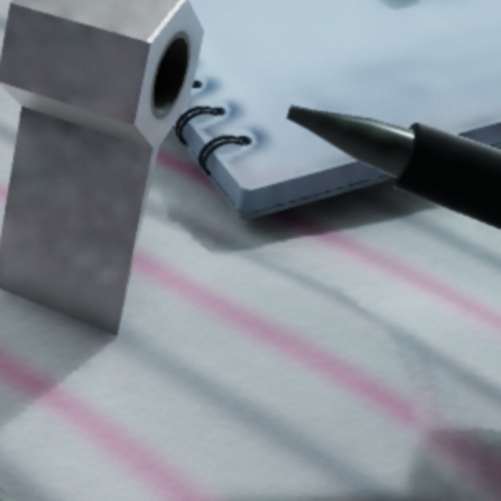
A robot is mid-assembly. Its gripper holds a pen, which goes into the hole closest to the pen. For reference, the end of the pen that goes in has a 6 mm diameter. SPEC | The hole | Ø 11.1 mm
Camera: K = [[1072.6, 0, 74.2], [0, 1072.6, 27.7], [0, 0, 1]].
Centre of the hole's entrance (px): (171, 75)
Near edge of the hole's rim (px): (157, 71)
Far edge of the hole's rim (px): (183, 79)
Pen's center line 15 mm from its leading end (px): (396, 151)
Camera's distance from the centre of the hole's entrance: 15.3 cm
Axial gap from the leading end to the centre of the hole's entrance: 17.6 mm
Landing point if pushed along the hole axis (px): (171, 76)
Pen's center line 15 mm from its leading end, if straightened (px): (399, 144)
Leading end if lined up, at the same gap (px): (289, 110)

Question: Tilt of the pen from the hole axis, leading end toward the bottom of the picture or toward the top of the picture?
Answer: Up

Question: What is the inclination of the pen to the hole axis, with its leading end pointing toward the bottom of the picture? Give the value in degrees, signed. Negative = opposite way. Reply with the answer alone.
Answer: -4

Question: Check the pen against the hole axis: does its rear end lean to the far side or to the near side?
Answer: Far side
